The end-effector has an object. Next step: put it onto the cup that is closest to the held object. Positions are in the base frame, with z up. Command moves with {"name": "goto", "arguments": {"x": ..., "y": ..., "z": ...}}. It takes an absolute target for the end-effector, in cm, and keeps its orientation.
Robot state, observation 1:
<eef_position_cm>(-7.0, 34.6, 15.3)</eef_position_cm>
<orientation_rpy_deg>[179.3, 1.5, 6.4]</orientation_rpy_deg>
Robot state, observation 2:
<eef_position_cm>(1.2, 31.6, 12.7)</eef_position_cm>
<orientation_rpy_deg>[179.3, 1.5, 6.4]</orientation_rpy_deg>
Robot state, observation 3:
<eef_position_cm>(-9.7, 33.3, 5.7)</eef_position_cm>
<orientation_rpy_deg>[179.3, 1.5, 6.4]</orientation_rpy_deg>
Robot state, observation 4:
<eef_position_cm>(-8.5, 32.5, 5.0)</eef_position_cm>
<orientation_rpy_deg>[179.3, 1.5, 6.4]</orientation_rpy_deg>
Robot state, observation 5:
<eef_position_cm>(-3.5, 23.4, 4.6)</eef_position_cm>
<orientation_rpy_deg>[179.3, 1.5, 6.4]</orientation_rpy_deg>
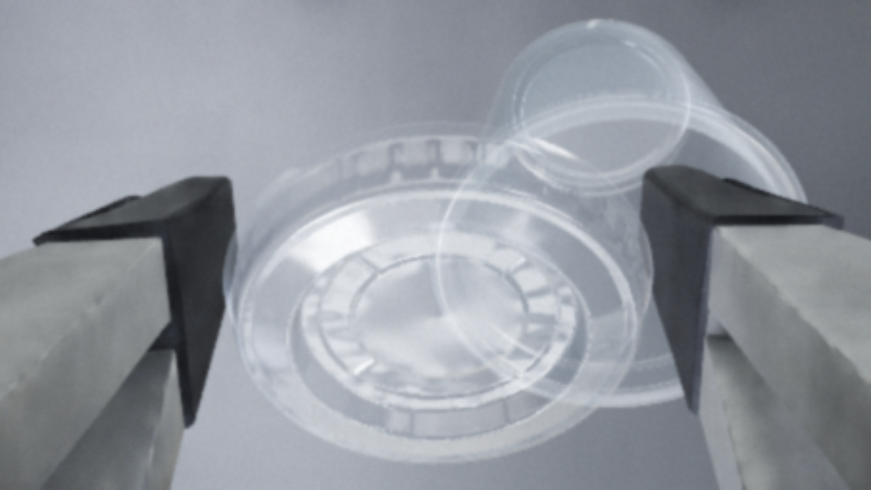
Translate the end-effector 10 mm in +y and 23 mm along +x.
{"name": "goto", "arguments": {"x": -1.2, "y": 24.4, "z": 4.6}}

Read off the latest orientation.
[179.3, 1.5, 6.4]

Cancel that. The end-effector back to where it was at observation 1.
{"name": "goto", "arguments": {"x": -7.0, "y": 34.6, "z": 15.3}}

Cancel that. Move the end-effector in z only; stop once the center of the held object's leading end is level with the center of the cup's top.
{"name": "goto", "arguments": {"x": -3.5, "y": 23.4, "z": 4.2}}
